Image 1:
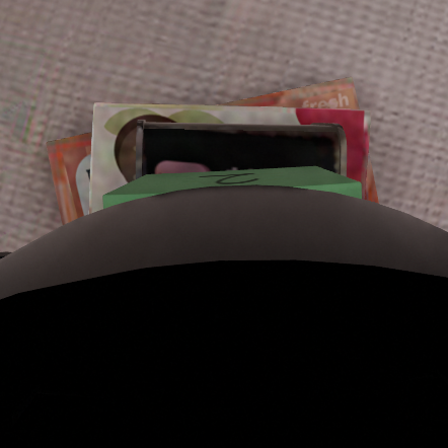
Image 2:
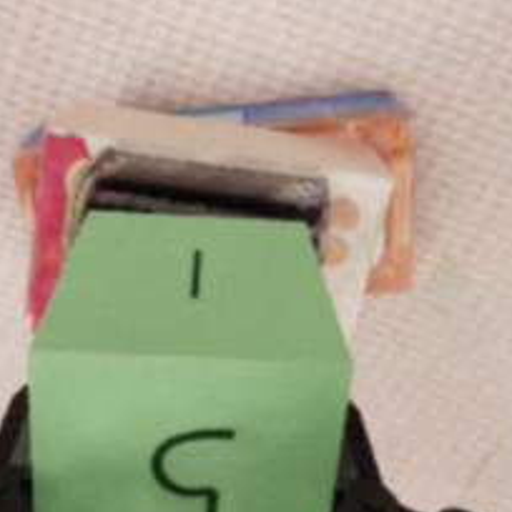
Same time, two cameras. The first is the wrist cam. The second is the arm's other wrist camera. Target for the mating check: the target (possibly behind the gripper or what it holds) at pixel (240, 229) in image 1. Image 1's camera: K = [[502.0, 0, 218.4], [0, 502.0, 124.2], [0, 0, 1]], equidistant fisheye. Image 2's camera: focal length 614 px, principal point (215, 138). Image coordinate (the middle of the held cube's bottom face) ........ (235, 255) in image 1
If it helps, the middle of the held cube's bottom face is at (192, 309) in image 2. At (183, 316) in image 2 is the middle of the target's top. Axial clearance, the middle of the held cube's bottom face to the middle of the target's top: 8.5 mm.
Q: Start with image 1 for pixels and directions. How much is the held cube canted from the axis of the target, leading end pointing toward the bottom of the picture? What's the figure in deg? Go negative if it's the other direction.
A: 1
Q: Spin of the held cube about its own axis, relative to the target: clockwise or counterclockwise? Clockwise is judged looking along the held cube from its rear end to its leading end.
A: Counterclockwise
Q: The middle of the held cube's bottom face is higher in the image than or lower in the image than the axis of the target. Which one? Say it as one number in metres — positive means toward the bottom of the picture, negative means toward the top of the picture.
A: 0.0088
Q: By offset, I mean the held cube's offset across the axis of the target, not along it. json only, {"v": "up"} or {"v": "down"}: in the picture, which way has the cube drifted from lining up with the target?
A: {"v": "down"}
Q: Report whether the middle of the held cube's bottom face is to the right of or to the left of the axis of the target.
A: Left
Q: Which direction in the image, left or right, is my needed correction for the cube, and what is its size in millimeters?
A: Right, 2.8 mm
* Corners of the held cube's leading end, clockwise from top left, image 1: (144, 174), (317, 165), (320, 328), (156, 335)
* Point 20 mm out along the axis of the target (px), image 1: (244, 240)
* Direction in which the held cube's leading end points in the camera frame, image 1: [0.02, 0.02, 1.00]
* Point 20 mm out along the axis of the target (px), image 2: (177, 351)
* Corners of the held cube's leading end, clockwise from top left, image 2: (88, 209), (306, 220), (284, 397), (88, 389)
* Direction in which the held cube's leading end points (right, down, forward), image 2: [-0.01, -0.31, 0.95]
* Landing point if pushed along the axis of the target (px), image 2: (194, 295)
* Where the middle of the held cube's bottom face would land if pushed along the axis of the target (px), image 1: (233, 250)
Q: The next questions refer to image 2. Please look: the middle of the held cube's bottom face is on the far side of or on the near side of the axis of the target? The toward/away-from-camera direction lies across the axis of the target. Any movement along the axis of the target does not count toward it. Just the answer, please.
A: Near side
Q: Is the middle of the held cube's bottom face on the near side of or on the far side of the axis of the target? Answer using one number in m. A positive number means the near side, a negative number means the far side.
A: 0.0089
